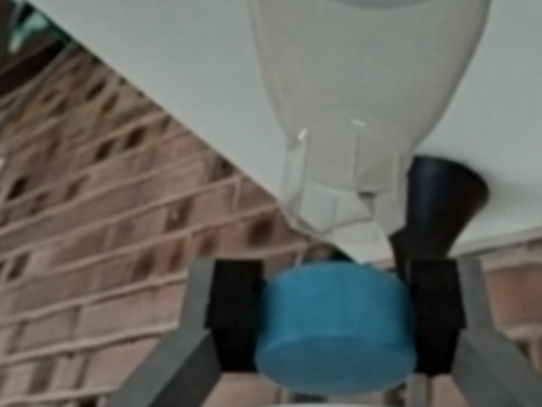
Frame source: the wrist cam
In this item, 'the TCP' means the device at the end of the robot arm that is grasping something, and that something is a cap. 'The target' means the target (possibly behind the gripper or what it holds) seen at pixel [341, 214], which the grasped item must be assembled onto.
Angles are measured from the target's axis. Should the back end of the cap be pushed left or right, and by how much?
Left, 5.9°
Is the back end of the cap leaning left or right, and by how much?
Right, 5.9°
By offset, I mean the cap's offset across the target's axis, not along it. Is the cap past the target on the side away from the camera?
Yes
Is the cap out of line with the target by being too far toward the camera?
No
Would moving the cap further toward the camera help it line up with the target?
Yes
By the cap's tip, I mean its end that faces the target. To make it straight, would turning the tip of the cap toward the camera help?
Yes
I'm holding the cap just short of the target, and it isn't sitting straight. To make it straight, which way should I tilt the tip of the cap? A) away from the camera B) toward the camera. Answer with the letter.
B
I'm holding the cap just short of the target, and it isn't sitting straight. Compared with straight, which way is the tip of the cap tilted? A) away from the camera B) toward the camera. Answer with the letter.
A
